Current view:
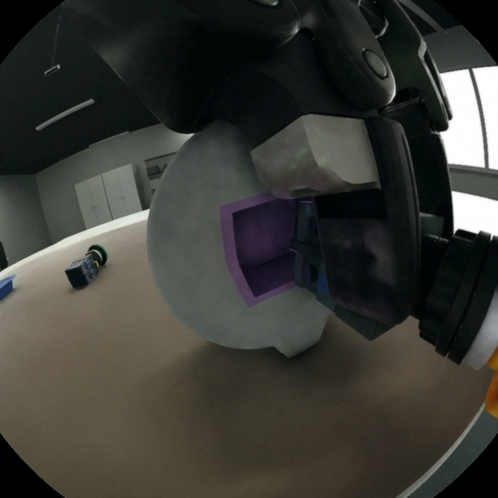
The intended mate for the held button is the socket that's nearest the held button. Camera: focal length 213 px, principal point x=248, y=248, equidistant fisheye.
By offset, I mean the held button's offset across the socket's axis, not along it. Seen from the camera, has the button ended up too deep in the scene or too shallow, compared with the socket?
Too deep

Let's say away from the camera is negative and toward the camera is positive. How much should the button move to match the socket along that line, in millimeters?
+14.4 mm

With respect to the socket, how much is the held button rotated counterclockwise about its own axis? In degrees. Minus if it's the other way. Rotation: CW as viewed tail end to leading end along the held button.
-15

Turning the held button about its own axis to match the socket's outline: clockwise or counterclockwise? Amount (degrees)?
Counterclockwise, 15 degrees

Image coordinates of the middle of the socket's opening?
x=290, y=241

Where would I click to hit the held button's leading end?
x=326, y=238

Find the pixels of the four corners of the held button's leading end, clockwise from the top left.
x=289, y=200, x=358, y=203, x=350, y=266, x=285, y=280

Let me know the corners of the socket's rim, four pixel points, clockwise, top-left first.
x=225, y=214, x=326, y=185, x=334, y=260, x=249, y=300

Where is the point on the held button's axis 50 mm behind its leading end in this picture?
x=454, y=289

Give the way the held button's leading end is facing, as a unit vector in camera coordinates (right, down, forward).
[-0.37, -0.26, 0.89]

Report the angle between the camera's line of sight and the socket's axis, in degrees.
35 degrees

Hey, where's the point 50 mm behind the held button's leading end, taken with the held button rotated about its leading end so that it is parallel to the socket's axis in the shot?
x=453, y=290

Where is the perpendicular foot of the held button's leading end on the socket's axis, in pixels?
x=292, y=242

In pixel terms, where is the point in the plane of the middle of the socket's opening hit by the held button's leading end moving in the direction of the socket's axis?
x=323, y=238

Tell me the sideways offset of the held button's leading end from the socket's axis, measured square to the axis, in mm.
15.5 mm

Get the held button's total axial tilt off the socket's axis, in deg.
0 degrees
